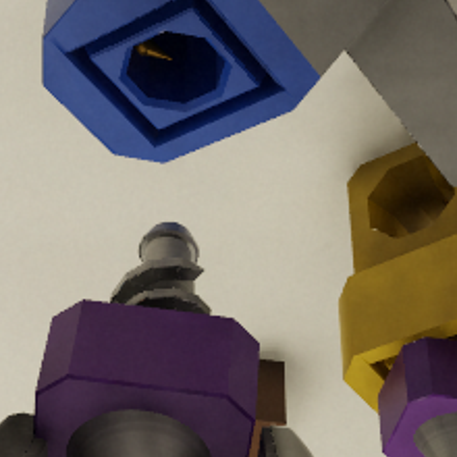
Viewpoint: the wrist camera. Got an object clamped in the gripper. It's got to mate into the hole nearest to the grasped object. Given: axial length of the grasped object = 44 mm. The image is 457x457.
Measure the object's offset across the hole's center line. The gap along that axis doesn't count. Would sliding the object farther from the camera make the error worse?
Yes

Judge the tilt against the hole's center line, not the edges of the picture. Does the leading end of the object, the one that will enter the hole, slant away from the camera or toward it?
away

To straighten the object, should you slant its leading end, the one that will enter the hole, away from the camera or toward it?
toward

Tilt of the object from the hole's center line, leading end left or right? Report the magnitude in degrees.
4° right

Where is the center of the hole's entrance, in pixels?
[175, 72]

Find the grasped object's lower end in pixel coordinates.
[170, 237]

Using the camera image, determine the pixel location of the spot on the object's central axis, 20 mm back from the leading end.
[153, 358]

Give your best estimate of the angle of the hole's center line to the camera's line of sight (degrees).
44

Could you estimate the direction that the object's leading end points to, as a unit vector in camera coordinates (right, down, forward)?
[0.08, -0.61, 0.79]

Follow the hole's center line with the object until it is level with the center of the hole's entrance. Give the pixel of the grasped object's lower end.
[175, 89]

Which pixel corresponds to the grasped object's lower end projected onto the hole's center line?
[170, 220]
